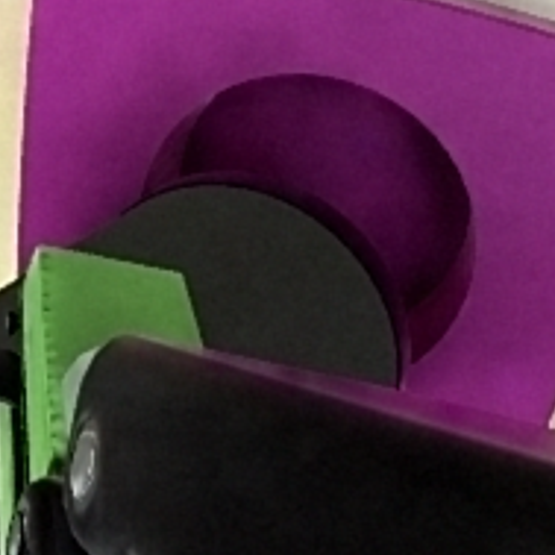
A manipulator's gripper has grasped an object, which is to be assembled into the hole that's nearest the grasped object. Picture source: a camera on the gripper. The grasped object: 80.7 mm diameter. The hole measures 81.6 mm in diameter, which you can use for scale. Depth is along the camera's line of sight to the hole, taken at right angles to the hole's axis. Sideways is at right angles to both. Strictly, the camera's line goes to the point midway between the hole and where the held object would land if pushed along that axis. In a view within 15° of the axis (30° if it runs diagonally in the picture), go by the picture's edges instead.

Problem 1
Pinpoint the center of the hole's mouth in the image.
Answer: (302, 245)
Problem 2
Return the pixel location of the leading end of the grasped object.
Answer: (243, 335)
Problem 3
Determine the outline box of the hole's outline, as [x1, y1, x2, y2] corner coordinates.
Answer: [138, 74, 476, 392]
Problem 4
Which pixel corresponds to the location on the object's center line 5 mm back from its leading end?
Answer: (235, 344)
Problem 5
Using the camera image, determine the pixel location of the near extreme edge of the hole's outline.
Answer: (373, 90)
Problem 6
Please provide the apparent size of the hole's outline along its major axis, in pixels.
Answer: 342 px
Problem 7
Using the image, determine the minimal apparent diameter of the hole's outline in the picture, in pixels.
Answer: 313 px
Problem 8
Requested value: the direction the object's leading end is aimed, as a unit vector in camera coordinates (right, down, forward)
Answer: [0.37, -0.41, 0.84]
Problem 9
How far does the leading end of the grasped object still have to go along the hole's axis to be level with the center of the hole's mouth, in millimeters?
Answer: 10 mm
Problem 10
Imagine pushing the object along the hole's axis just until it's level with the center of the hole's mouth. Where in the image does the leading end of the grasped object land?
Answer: (252, 316)
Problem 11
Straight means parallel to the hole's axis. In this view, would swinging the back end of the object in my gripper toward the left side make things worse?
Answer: Yes
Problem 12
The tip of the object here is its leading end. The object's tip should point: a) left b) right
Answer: a
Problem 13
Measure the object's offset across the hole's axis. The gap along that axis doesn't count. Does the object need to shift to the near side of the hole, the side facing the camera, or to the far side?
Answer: near
